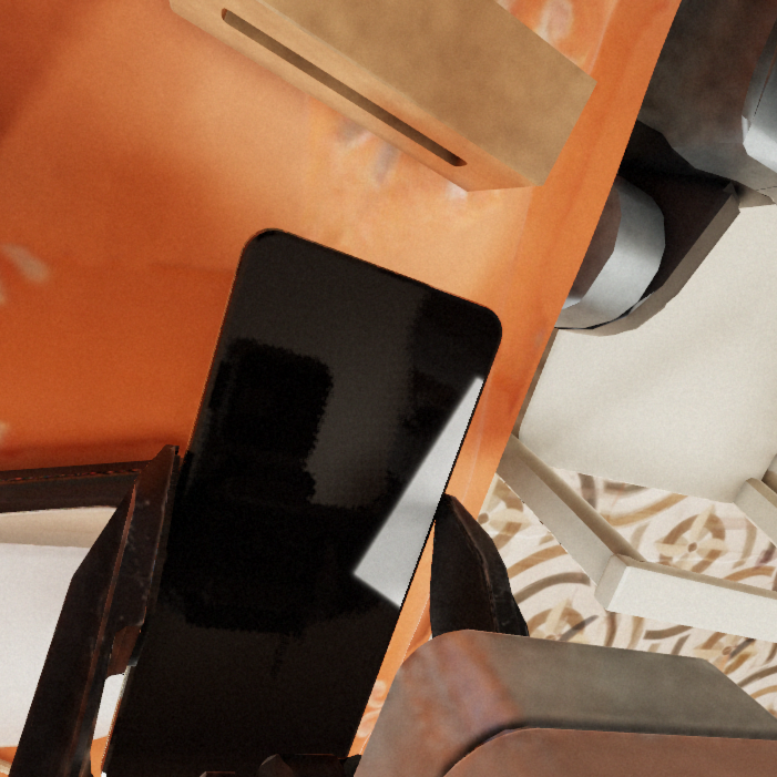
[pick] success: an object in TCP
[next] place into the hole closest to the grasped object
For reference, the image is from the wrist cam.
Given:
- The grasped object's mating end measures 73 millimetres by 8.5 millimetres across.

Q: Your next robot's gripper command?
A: Tilt the object's rear end 7° to the left and 4° further from the camera, pivoting on its leading end. Move the object 27.5 mm to the left and 25.7 mm further from the camera. Then slide it straight in.

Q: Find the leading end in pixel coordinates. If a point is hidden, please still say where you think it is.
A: (389, 269)

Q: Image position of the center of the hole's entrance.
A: (352, 96)

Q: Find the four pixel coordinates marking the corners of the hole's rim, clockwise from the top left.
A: (221, 5), (470, 164), (455, 167), (221, 19)

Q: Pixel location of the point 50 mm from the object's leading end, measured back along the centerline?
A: (330, 450)

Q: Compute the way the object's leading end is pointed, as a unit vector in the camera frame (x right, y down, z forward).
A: [0.31, -0.93, -0.18]

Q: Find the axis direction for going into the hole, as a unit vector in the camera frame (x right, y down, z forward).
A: [0.43, -0.87, -0.23]

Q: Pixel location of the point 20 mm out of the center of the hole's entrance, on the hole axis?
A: (322, 167)

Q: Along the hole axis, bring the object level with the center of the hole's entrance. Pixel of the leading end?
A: (460, 121)

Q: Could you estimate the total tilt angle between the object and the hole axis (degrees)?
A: 8°
